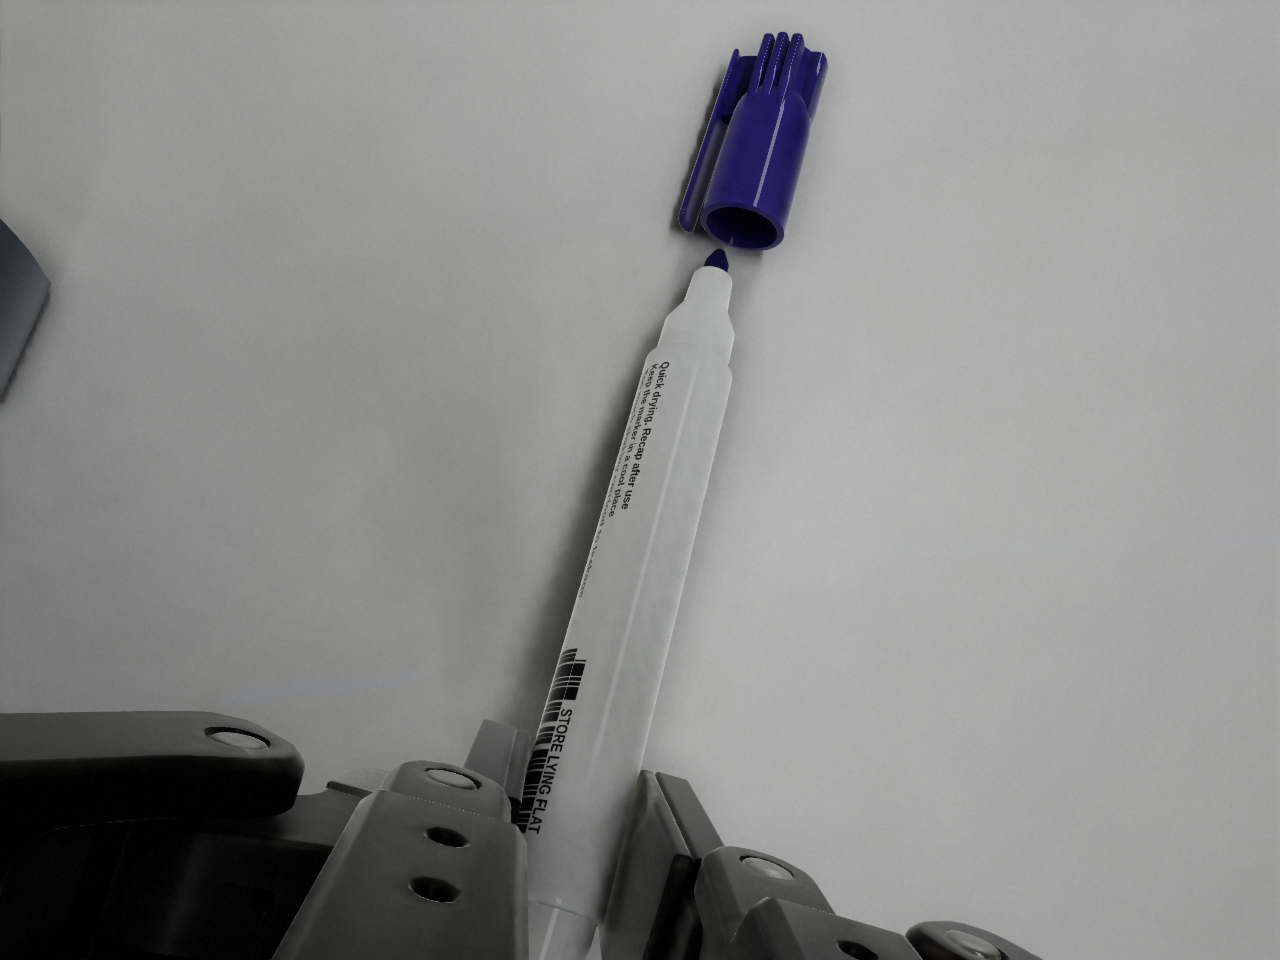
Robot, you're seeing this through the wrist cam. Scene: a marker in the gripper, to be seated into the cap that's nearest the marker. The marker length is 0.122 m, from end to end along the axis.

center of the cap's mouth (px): [741, 228]
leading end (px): [720, 250]
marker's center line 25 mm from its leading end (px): [692, 355]
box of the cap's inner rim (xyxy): [706, 207, 777, 248]
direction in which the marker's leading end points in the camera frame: [0.23, -0.83, 0.50]
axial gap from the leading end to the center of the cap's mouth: 4.1 mm
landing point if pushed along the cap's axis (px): [726, 231]
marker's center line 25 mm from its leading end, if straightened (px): [684, 373]
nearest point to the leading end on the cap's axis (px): [736, 247]
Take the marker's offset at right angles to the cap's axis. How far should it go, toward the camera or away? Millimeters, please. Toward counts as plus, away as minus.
+2.5 mm
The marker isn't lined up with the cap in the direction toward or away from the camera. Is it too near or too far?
Too far
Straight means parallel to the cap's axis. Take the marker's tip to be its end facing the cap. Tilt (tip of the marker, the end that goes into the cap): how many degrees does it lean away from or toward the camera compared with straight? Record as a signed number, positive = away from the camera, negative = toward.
15°
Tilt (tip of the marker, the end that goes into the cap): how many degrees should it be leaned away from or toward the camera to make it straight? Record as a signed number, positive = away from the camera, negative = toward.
-15°
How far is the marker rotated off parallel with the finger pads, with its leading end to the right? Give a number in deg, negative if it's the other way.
1
